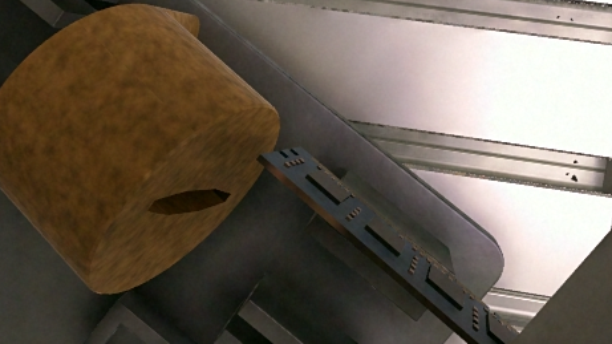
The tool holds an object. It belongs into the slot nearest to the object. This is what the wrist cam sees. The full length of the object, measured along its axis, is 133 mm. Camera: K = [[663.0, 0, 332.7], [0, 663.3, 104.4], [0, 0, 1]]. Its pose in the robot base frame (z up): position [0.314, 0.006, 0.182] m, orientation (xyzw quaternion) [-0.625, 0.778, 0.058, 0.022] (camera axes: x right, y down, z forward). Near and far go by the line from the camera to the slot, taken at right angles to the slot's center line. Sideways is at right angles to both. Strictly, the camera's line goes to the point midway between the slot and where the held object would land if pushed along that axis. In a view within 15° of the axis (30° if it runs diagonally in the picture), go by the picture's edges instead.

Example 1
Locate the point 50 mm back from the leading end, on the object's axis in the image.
(473, 318)

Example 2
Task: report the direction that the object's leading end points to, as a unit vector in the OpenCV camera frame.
[-0.76, -0.63, 0.17]

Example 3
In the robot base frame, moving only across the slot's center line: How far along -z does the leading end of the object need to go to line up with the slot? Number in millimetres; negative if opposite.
1.2

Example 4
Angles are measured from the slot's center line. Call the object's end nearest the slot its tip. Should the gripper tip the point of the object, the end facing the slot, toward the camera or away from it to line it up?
Away from it

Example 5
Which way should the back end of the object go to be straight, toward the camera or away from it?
Toward the camera, by 6°.

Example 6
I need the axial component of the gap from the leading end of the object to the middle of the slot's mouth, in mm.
8.9 mm

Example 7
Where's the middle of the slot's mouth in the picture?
(193, 201)

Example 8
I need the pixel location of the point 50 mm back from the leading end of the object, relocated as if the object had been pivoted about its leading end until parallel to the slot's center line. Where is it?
(471, 326)

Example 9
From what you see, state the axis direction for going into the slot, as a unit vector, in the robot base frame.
[0.76, 0.61, -0.24]

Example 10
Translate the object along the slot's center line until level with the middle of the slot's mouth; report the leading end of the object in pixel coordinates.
(250, 124)

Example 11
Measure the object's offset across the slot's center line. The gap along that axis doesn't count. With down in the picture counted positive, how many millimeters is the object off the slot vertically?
-19.9 mm

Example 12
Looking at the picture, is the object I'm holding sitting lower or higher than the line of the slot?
higher

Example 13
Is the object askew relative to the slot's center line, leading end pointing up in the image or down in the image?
Down

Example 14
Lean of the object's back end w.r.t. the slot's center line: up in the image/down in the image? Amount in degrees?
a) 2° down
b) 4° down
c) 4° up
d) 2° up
d

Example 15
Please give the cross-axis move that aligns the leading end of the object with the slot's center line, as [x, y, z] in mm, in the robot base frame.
[-13.5, 16.3, -1.2]

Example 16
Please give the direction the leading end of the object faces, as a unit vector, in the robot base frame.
[0.77, 0.62, -0.12]

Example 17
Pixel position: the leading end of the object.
(280, 152)
